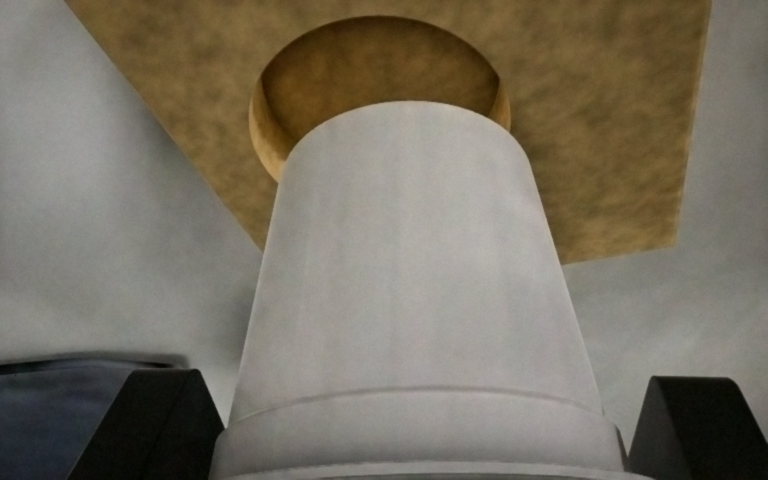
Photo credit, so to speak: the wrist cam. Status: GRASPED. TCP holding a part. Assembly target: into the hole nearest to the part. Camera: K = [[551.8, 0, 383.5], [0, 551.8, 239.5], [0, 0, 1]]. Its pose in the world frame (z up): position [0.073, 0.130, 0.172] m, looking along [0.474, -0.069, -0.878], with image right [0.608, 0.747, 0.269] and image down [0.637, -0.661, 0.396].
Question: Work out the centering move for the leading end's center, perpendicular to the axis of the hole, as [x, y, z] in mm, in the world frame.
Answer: [0.1, -4.5, -2.5]
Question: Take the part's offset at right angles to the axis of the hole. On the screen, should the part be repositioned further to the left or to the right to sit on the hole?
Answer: It should be repositioned further to the left.
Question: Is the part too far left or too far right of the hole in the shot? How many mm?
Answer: Right, 4.0 mm
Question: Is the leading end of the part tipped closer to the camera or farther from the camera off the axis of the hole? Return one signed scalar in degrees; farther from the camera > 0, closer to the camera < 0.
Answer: -6
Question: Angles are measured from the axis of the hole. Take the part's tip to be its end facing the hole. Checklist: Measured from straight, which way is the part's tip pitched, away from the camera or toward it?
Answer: The tip is pitched 6° toward the camera.
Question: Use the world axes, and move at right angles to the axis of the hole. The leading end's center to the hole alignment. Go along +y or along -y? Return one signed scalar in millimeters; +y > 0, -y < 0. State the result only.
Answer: -4.5
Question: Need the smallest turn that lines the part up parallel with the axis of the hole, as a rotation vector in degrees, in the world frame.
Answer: [-3, -5, -2]
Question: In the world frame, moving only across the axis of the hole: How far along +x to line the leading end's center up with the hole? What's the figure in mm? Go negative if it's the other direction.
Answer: 0.1
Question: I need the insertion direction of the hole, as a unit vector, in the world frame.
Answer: [-0.19, 0.47, -0.86]
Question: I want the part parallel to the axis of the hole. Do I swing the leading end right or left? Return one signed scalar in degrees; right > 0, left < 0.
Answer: 1
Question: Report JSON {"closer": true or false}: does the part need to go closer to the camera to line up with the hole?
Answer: {"closer": false}
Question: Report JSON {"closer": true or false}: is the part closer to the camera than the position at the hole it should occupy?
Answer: {"closer": true}
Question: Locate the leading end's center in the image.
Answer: [404, 190]
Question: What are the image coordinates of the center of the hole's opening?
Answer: [379, 137]
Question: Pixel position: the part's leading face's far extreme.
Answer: [402, 255]
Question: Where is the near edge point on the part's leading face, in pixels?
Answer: [407, 95]
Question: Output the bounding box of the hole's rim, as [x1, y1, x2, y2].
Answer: [249, 15, 510, 222]
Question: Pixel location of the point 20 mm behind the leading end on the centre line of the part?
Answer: [409, 310]
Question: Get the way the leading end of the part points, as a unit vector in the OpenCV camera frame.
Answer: [-0.01, -0.83, 0.55]
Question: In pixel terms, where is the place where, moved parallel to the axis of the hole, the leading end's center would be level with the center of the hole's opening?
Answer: [402, 122]
